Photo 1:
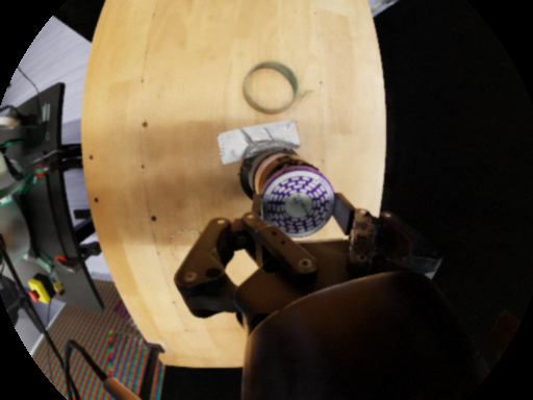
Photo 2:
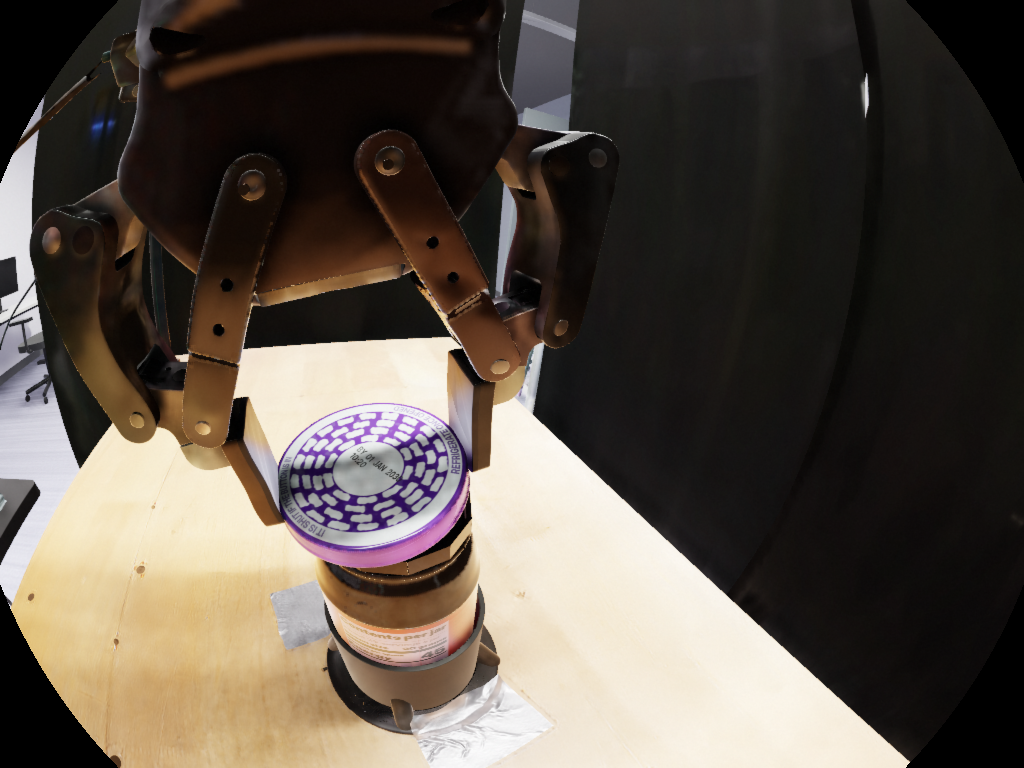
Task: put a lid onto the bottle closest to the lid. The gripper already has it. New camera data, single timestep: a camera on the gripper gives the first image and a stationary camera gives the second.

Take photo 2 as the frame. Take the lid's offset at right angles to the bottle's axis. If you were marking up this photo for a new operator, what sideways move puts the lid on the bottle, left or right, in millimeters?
Right, 7 mm
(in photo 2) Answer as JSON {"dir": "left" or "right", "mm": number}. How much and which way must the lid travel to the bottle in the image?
{"dir": "right", "mm": 7}
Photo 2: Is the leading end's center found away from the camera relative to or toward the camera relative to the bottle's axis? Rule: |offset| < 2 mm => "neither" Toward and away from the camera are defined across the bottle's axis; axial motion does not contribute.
toward
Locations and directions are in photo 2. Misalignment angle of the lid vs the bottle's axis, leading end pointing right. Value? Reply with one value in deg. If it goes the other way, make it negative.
7
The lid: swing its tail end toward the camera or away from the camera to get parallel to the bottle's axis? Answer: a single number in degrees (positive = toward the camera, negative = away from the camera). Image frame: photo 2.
-10
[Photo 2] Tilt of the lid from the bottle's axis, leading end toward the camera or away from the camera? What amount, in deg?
away, 10°
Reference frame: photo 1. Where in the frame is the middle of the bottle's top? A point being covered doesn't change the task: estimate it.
(300, 194)
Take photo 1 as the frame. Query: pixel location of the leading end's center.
(297, 202)
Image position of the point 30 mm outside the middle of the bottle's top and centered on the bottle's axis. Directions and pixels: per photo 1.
(312, 203)
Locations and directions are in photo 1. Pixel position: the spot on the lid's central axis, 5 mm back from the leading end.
(298, 204)
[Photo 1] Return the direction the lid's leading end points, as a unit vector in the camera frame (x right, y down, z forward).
[-0.02, -0.41, 0.91]
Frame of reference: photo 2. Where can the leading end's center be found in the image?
(372, 481)
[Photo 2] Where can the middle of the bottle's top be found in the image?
(392, 500)
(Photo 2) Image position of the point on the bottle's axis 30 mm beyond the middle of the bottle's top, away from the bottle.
(388, 431)
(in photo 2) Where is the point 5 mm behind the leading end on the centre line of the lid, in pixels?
(369, 471)
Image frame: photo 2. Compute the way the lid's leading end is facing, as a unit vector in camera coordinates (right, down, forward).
[-0.06, 0.82, 0.57]
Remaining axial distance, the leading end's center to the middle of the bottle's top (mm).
13 mm
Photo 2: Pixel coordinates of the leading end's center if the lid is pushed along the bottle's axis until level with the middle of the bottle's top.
(375, 509)
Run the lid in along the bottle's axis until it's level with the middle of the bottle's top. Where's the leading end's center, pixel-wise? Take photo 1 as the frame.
(293, 198)
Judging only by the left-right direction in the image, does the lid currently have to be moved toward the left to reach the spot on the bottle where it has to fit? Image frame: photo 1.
No
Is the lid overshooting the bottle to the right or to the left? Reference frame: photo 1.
left
